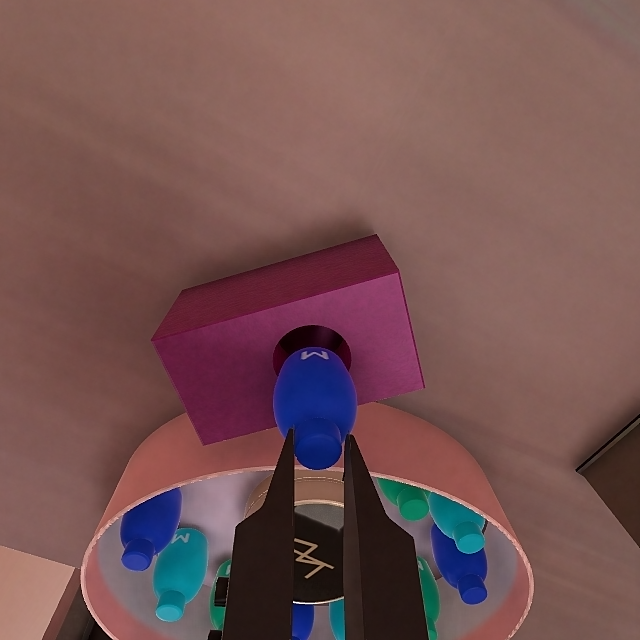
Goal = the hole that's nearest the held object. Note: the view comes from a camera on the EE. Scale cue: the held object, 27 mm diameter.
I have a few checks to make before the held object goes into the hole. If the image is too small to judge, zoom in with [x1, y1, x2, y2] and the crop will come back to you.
[210, 280, 400, 470]
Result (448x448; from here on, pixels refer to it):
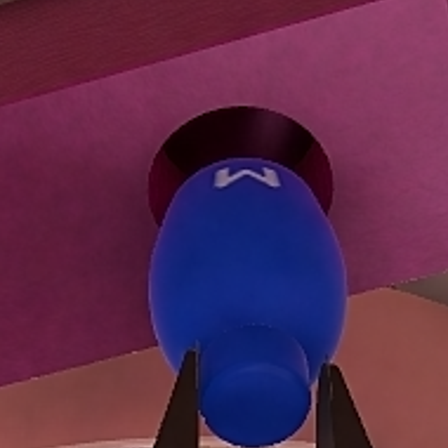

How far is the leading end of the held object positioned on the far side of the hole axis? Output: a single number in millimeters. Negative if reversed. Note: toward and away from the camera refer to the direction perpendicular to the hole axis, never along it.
4.8

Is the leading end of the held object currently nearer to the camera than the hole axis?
no

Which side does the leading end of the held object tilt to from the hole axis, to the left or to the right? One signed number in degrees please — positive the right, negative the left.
-0.2

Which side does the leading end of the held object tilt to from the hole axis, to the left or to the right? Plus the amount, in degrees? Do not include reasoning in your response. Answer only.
left, 0.2°

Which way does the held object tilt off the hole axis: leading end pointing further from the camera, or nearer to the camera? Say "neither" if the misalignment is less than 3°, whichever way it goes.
neither

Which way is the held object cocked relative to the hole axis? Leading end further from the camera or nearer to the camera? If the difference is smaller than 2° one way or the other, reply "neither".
neither

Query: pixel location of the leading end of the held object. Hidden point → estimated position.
(243, 222)

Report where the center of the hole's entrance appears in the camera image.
(240, 190)

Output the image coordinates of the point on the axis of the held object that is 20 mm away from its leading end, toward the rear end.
(248, 301)

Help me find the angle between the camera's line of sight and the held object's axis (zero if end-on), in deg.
31.8°

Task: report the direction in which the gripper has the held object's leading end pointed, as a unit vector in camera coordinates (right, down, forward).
[-0.05, -0.42, 0.90]

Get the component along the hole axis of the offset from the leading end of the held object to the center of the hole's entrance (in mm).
1.2 mm

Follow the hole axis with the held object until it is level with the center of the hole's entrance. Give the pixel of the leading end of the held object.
(243, 218)

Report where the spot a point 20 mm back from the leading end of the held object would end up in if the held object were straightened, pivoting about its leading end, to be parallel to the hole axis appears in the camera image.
(248, 300)
